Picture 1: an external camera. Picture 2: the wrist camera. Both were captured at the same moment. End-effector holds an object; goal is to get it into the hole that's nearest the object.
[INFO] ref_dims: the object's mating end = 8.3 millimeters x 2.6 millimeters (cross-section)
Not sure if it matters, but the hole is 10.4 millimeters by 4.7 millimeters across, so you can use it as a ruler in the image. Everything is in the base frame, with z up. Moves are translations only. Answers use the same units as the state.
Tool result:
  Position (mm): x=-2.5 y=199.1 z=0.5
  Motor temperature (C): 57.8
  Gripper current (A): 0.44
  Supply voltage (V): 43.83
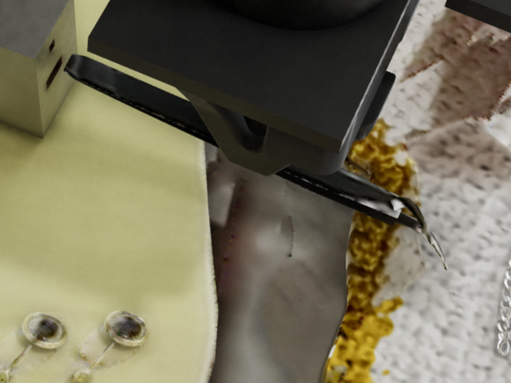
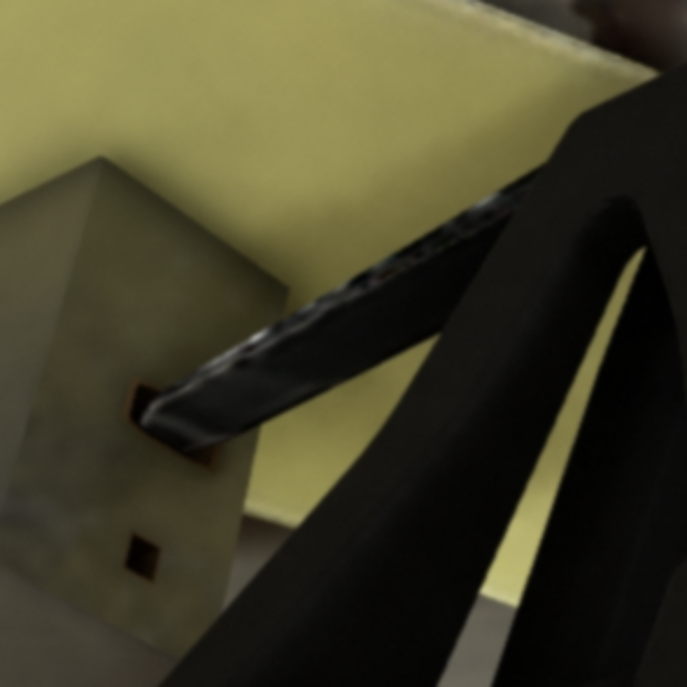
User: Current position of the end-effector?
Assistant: x=-2.5 y=199.1 z=0.5
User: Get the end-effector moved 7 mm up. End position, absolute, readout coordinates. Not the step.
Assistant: x=-2.5 y=199.1 z=7.5
